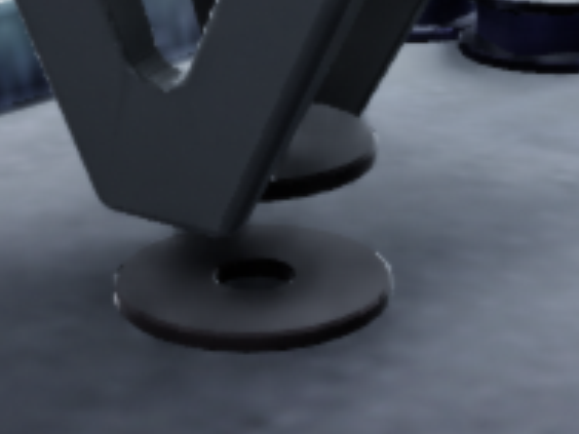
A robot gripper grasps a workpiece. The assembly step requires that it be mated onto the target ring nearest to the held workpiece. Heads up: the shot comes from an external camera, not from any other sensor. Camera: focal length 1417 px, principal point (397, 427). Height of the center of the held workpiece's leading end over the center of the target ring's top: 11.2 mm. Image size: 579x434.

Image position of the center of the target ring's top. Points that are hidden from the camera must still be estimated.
(253, 273)

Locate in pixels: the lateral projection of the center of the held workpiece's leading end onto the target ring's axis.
(250, 172)

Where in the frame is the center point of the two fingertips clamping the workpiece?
(231, 175)

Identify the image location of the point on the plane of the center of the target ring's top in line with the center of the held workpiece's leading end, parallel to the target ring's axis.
(242, 254)

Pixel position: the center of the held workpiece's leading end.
(238, 155)

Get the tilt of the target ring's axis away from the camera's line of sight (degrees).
67

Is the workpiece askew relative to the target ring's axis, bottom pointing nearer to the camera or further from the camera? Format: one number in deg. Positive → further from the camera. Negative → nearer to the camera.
0

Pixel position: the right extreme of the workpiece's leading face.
(377, 153)

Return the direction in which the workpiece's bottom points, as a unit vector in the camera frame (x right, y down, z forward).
[-0.03, 0.87, 0.49]

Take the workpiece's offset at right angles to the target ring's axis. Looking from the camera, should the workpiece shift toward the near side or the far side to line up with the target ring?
Near side

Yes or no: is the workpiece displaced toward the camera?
No
